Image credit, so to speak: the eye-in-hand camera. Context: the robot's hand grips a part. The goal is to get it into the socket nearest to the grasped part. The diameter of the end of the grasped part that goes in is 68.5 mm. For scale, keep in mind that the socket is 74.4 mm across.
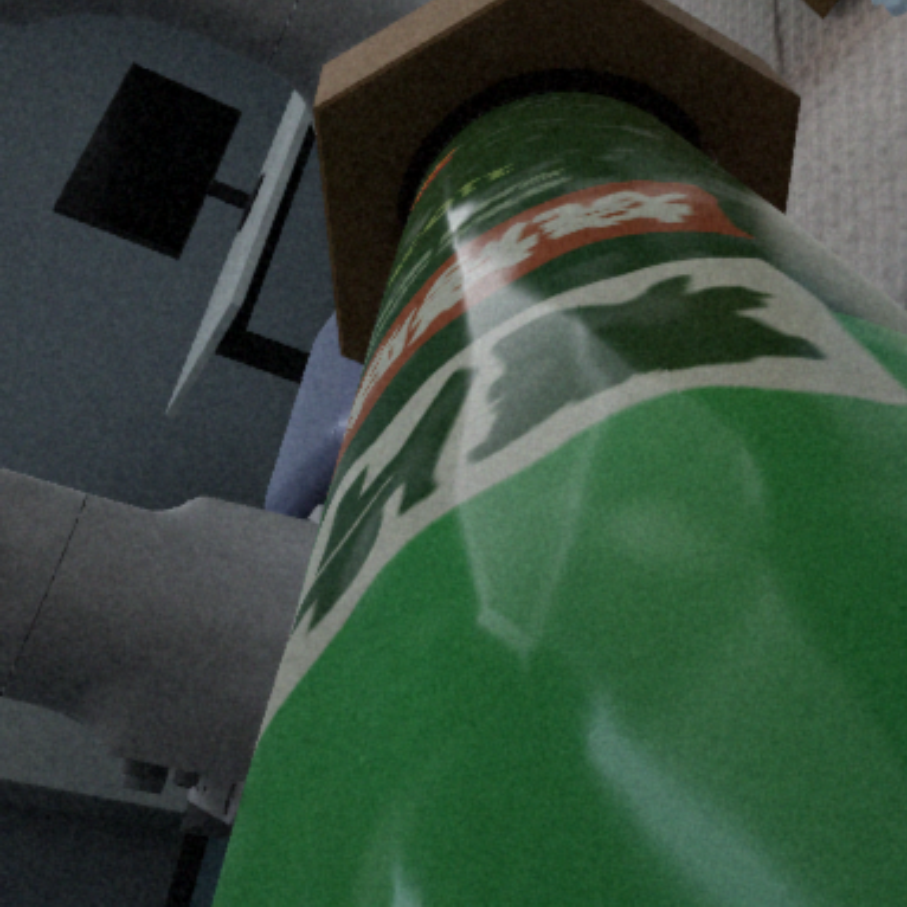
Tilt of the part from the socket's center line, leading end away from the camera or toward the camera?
Away

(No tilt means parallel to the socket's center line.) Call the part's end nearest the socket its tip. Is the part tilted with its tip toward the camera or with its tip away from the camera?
It's tilted 13° with its tip away from the camera.

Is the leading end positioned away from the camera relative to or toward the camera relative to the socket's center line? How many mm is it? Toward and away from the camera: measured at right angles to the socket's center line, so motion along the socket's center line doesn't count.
Away, 0.1 mm

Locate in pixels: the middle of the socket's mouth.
(564, 231)

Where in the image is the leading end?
(566, 249)

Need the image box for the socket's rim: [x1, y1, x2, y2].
[394, 68, 725, 371]

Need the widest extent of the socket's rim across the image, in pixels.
335 px

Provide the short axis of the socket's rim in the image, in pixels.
299 px

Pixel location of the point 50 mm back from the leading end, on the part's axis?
(589, 323)

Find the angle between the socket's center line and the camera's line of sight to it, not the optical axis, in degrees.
27°

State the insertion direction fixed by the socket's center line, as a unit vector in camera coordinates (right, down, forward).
[-0.16, -0.50, 0.85]

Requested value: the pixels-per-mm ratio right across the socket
4.5

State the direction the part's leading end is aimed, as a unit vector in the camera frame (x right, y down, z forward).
[-0.11, -0.30, 0.95]

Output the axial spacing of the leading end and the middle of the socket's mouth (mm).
8.0 mm

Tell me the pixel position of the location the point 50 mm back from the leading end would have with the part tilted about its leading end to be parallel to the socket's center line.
(604, 379)

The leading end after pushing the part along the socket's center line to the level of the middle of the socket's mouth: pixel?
(562, 232)

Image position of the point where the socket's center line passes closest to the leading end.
(569, 247)

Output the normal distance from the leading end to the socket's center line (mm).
0.6 mm
